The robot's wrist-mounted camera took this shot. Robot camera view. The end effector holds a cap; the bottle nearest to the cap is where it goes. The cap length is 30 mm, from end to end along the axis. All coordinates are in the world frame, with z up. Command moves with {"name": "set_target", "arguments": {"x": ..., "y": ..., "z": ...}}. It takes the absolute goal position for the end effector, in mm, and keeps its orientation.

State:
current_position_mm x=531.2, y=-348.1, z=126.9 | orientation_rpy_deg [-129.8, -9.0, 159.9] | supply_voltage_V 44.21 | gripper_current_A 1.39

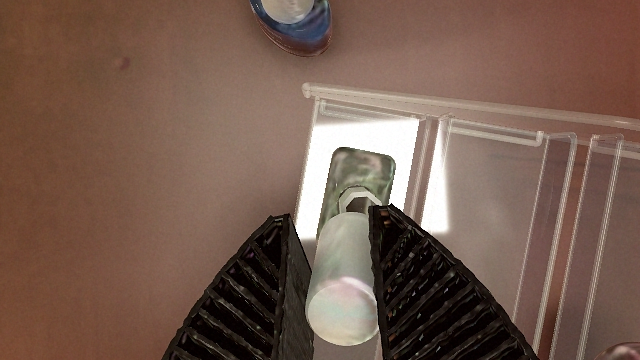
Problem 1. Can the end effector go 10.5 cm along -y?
{"name": "set_target", "arguments": {"x": 531.2, "y": -453.1, "z": 126.9}}
